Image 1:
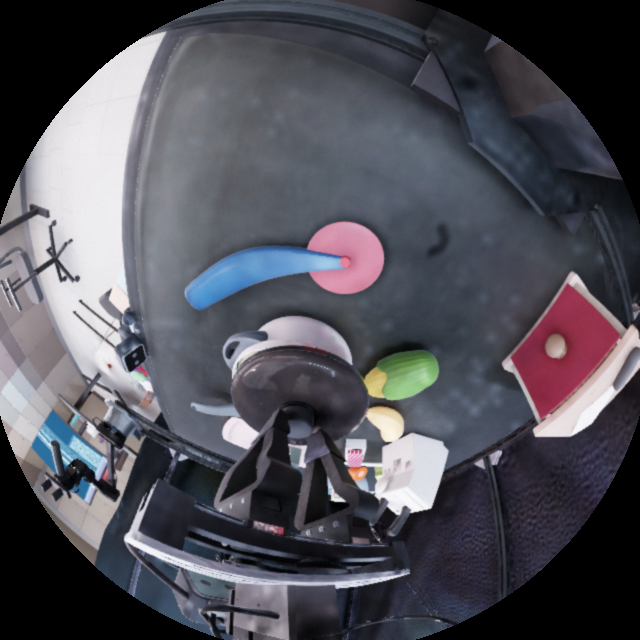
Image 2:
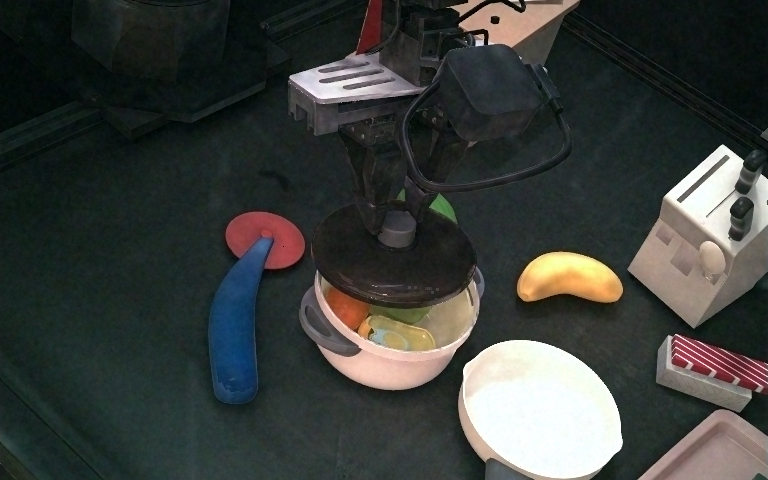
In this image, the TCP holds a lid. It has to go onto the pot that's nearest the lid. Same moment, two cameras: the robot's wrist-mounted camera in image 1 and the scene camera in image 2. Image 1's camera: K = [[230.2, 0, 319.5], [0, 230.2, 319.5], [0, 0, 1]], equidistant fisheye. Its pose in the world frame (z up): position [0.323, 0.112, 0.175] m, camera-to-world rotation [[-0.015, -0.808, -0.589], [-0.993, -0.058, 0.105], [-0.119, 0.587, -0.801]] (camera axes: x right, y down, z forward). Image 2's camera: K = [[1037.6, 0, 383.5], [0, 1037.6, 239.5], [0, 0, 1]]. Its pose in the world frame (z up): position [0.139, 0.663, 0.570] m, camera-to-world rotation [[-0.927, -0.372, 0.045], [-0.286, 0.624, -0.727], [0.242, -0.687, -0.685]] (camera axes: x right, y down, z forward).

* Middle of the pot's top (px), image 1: [291, 394]
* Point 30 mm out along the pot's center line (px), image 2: [410, 256]
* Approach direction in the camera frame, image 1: [0.12, -0.59, 0.80]

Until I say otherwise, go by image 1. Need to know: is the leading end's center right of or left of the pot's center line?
Right
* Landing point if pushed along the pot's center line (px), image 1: [302, 387]
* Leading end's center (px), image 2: [393, 255]
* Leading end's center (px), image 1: [299, 401]

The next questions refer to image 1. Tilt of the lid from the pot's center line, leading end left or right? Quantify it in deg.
Left, 3 degrees

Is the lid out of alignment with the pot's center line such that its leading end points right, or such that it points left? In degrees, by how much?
Left, 3 degrees
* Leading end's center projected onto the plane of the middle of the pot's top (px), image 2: [388, 269]
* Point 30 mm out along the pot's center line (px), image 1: [284, 422]
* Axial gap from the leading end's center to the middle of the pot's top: 14.7 mm

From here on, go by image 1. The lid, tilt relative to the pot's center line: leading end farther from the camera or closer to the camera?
Farther

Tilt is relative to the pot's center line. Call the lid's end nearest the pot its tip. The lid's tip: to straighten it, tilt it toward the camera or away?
Toward, by 10°.
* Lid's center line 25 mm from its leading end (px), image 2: [397, 226]
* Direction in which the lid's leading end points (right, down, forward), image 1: [0.03, -0.45, 0.89]

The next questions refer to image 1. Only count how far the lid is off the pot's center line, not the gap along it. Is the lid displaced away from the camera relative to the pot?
No

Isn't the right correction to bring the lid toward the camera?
No
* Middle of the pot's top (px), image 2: [399, 286]
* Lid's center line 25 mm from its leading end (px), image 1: [296, 425]

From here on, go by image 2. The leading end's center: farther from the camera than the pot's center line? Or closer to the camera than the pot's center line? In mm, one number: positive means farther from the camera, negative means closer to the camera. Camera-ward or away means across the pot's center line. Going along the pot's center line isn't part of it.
11.2

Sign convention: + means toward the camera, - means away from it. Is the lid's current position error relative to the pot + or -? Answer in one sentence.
The error is -.

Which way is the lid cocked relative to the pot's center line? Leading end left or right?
Right

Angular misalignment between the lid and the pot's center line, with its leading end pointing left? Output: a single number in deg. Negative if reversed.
-9
